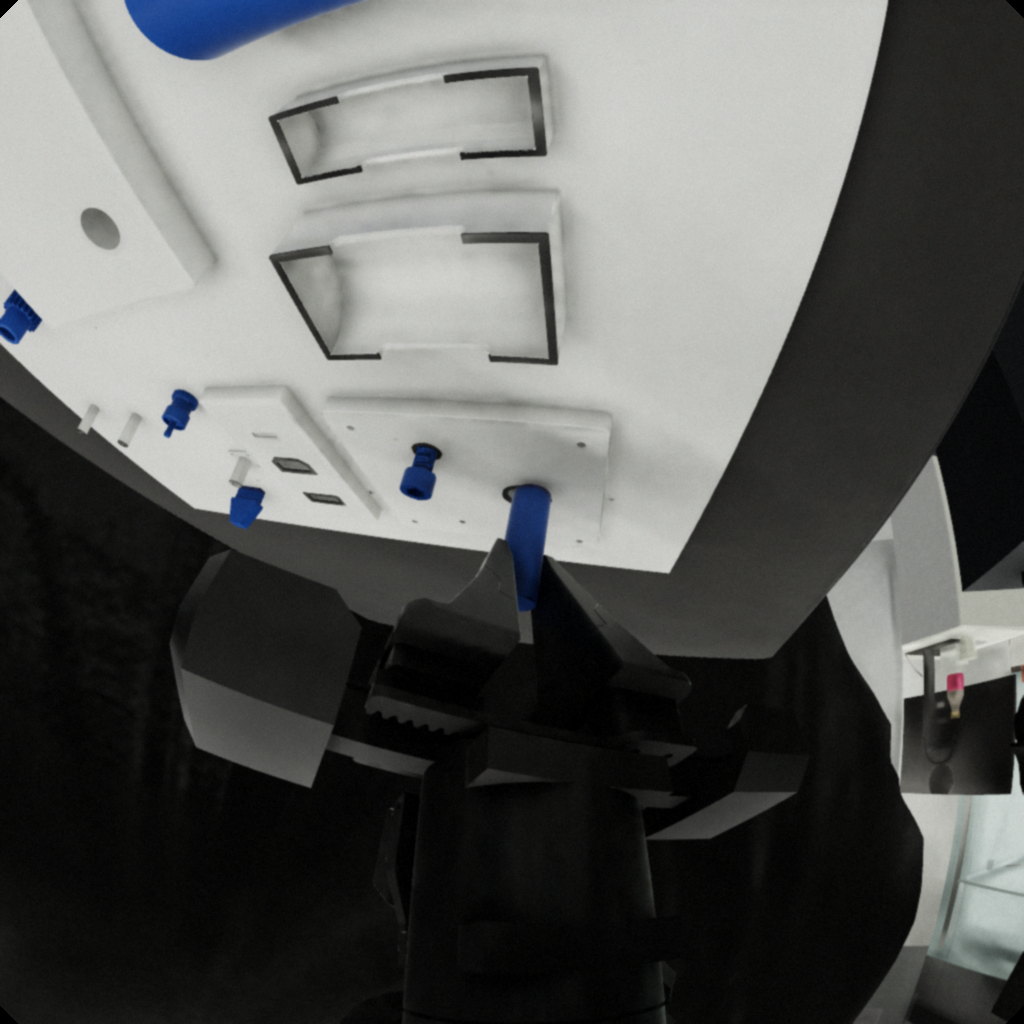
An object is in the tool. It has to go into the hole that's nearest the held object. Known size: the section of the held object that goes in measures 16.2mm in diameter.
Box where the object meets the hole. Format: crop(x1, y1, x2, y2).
crop(460, 400, 670, 610)
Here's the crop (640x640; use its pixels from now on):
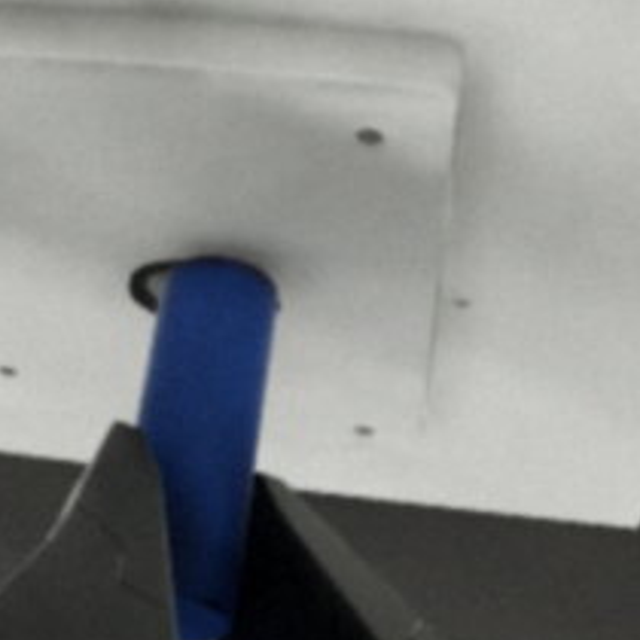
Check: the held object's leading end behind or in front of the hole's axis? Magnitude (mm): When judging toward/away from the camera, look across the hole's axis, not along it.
8 mm in front
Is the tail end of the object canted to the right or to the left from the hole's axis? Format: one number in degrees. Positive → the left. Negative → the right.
0
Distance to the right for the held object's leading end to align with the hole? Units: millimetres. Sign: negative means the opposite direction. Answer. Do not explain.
-2
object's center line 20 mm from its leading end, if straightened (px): [197, 421]
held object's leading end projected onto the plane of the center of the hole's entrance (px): [223, 273]
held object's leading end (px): [220, 288]
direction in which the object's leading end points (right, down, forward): [0.16, -0.82, 0.55]
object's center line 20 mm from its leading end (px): [200, 411]
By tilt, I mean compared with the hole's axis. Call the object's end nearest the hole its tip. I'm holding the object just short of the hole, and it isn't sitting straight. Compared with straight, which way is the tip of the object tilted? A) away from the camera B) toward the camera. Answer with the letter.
A
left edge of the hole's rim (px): [144, 286]
